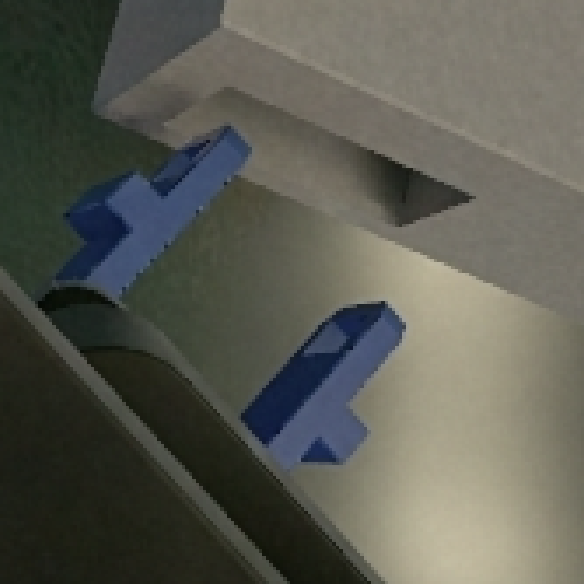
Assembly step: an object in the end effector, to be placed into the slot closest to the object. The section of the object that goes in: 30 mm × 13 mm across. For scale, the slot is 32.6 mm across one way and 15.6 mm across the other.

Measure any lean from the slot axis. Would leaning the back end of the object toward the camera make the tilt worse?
Yes

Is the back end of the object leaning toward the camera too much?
Yes

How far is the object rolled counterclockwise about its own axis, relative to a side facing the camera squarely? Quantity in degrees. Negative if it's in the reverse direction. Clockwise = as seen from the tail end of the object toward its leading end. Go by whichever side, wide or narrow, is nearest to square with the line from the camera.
-15

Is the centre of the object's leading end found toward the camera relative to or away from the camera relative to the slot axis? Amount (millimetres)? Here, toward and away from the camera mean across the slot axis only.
0.0 mm

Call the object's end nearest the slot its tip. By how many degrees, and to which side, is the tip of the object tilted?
27° to the right

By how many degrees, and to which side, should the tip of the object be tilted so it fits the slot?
27° to the left

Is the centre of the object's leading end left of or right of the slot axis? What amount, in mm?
left, 0.2 mm

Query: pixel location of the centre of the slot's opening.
[318, 161]

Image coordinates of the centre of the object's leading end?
[300, 230]

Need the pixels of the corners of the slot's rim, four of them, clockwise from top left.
[161, 125], [227, 85], [477, 198], [397, 228]

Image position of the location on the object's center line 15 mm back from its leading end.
[214, 323]

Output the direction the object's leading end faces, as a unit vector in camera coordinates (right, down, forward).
[0.66, -0.67, 0.33]

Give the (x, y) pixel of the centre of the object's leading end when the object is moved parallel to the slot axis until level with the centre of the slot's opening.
[316, 161]

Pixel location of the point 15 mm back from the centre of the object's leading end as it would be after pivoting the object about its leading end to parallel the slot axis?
[271, 356]
